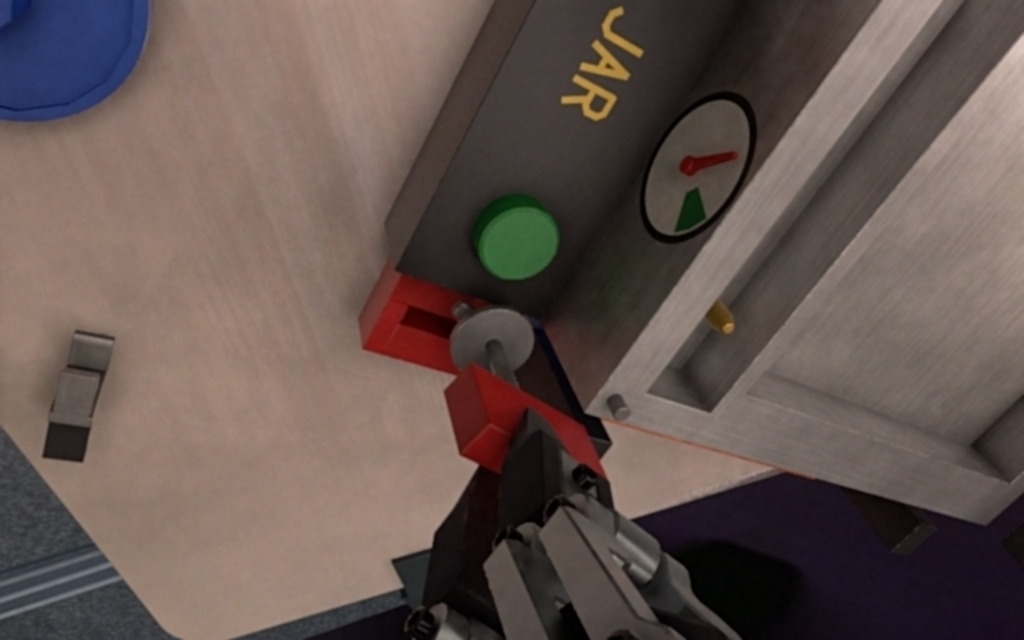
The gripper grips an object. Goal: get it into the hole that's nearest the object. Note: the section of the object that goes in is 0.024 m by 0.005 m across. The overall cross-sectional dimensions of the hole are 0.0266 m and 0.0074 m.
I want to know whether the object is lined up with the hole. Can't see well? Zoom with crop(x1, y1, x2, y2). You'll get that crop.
crop(280, 170, 610, 500)
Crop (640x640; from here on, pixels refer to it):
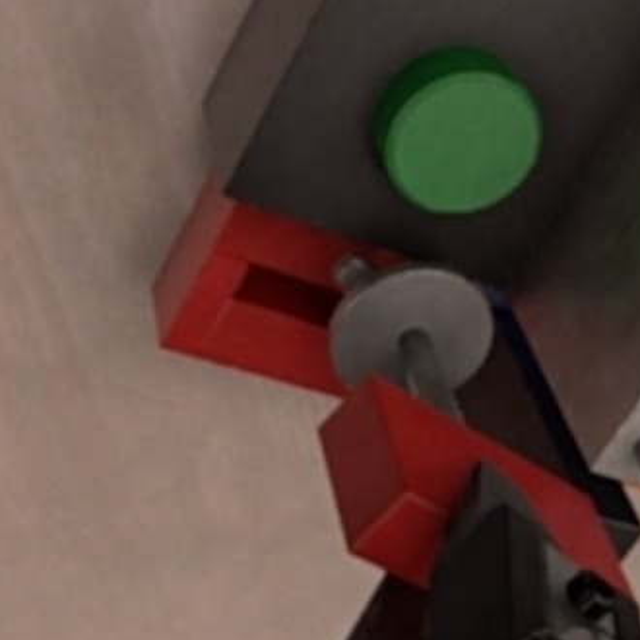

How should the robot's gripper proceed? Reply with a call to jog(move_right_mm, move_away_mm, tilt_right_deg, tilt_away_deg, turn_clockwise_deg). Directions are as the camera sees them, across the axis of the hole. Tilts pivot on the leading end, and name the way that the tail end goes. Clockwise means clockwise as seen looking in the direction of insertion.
jog(-14.0, 8.5, 0, 0, -13)

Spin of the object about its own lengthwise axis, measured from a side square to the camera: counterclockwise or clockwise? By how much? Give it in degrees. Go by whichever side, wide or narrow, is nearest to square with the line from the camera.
counterclockwise, 32 degrees
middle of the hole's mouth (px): (311, 302)
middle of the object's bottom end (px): (393, 287)
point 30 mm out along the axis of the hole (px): (342, 410)
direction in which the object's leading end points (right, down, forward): [-0.24, -0.56, 0.79]
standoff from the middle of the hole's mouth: 14.5 mm
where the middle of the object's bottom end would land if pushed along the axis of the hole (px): (376, 240)
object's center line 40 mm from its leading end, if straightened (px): (453, 445)
